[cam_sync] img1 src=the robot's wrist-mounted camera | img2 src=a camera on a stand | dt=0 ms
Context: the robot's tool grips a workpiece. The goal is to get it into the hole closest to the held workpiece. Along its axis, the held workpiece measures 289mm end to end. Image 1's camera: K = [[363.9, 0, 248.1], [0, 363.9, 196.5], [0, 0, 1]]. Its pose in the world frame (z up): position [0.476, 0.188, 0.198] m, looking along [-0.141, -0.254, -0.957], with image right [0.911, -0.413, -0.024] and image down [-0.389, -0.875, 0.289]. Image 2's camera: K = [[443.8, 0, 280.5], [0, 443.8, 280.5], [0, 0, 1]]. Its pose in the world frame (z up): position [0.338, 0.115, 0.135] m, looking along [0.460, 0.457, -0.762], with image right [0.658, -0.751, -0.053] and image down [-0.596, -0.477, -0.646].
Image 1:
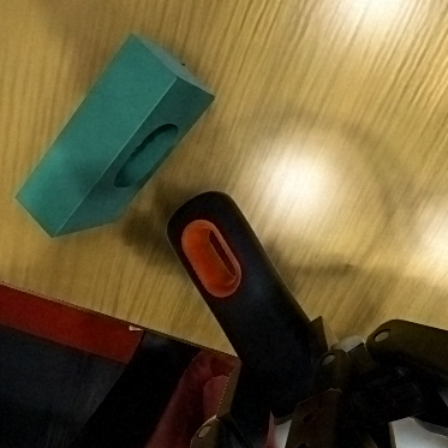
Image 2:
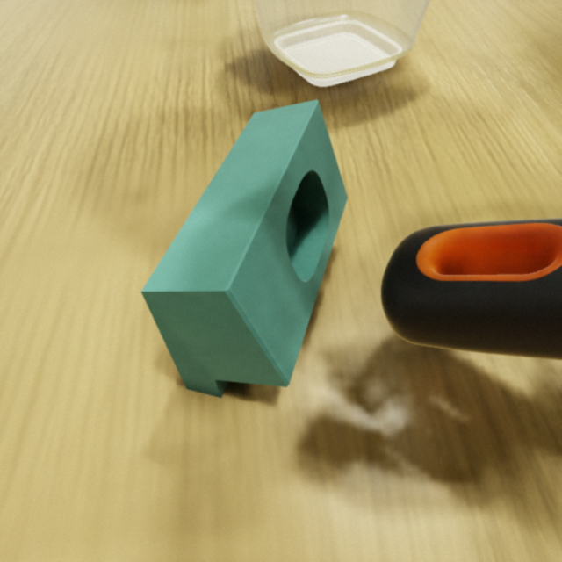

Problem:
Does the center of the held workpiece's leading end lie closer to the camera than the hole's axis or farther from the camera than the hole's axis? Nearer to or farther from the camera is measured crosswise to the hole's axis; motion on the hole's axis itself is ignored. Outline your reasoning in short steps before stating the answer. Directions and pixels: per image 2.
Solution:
Image 2: leading end at (391, 279), hole at (309, 224)
Image 1: leading end at (189, 202), hole at (146, 156)
Let g be the gap along the axis, d the offset away from image 2's camera, and s the offset downward in image 2
s ≈ 18.4 mm
In image 2 it looks 24.0 mm out along the axis: 0.92 g + 0.38 d - 0.03 s = 24.0
In image 1 it looks -0.9 mm across the axis (right is positive): 0.92 d - 0.39 s = -0.9
Solving: g = 23.9 mm, d = 6.8 mm
=> farther

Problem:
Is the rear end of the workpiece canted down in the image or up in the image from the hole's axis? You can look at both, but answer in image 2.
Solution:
down

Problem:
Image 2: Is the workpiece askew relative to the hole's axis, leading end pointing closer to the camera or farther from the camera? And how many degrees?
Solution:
farther, 10 degrees
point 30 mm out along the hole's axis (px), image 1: (193, 203)
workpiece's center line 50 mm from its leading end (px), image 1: (246, 290)
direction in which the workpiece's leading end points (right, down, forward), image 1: [-0.56, -0.82, 0.14]
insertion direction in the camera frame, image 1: [-0.71, -0.69, 0.12]
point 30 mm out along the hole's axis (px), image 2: (406, 216)
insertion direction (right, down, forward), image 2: [-0.89, 0.02, 0.45]
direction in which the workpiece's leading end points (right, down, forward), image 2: [-0.80, -0.08, 0.59]
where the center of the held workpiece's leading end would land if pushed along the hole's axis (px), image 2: (319, 280)
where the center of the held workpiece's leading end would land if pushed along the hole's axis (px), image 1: (156, 169)

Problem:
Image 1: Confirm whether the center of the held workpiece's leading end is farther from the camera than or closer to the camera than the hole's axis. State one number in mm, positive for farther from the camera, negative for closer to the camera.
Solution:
+19.6

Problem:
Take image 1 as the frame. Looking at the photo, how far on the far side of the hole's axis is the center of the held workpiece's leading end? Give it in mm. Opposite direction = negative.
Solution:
+19.6
